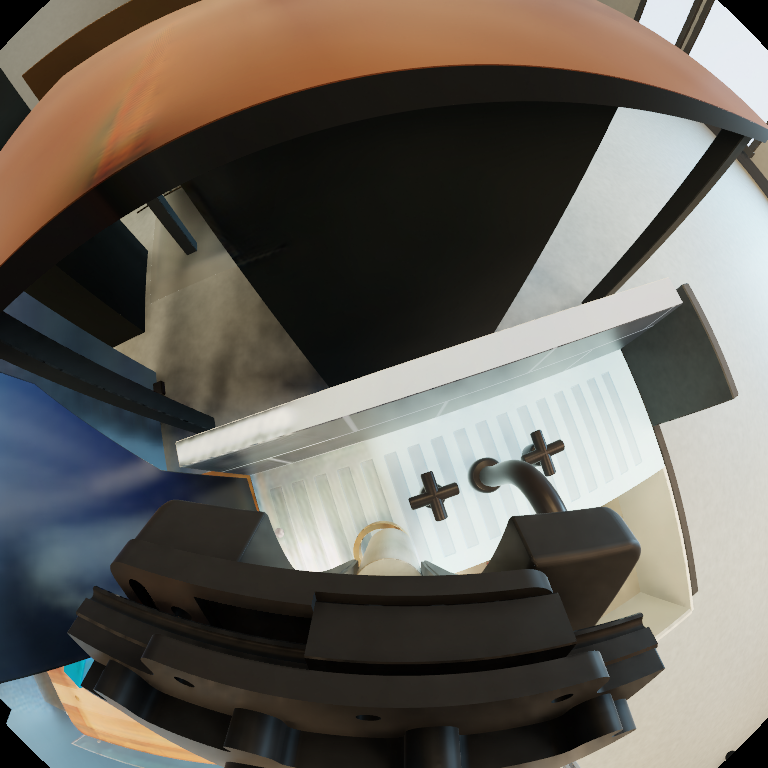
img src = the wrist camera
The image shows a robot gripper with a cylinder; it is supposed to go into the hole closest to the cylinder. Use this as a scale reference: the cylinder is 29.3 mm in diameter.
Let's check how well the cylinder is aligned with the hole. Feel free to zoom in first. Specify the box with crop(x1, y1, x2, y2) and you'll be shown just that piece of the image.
crop(340, 510, 440, 610)
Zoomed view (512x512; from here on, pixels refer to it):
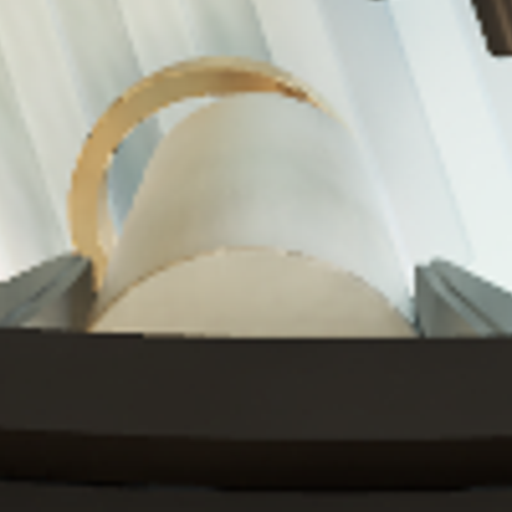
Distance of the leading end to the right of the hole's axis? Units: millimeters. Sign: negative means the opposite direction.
+5.4
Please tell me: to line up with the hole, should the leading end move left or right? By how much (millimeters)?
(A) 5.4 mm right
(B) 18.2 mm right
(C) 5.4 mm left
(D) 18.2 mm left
C
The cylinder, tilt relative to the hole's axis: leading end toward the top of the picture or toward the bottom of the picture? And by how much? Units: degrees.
up, 1 degree
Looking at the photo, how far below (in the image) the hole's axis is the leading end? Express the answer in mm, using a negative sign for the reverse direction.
-4.2
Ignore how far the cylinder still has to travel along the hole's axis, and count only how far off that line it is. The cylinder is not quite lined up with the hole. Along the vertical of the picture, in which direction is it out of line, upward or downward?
Upward
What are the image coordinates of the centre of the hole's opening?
(219, 212)
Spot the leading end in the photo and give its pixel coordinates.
(258, 205)
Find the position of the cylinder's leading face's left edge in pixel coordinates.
(140, 204)
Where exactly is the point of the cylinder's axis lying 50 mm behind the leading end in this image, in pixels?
(255, 304)
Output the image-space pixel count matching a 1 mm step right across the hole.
7.5
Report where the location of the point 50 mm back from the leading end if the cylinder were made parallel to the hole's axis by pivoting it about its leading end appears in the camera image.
(253, 298)
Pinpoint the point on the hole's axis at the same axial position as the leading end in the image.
(214, 237)
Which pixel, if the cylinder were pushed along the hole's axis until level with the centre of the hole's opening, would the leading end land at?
(259, 182)
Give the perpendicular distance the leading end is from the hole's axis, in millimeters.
6.9 mm
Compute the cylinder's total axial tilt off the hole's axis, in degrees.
1 degree
